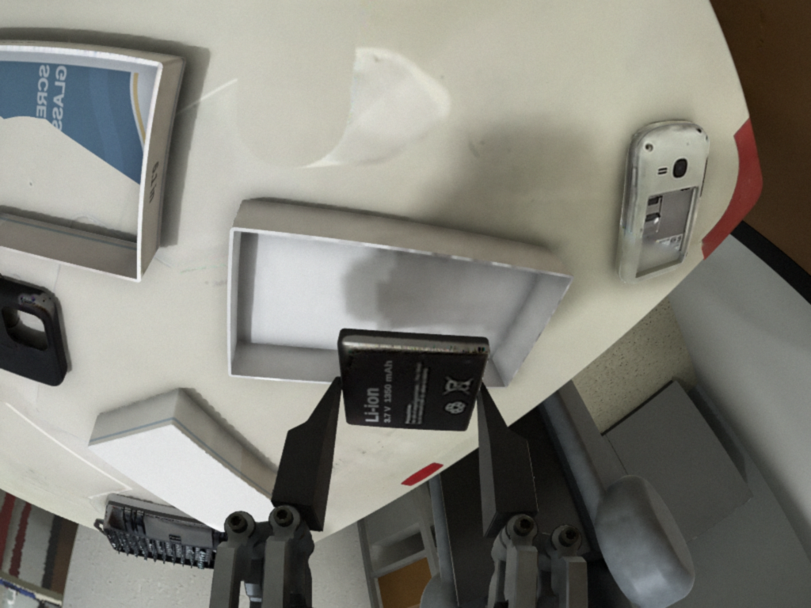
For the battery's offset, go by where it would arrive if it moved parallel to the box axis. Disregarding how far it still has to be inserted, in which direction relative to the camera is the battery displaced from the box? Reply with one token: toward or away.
toward
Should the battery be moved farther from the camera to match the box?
Yes
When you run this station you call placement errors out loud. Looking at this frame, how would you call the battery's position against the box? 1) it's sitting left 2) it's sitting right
1
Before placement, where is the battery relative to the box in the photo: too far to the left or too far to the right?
It's too far to the left.
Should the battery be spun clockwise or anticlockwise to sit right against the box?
clockwise
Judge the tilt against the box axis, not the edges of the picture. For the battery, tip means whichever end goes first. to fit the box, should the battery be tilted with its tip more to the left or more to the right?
left
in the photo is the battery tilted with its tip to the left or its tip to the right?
right
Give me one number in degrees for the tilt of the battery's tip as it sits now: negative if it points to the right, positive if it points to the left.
-13°
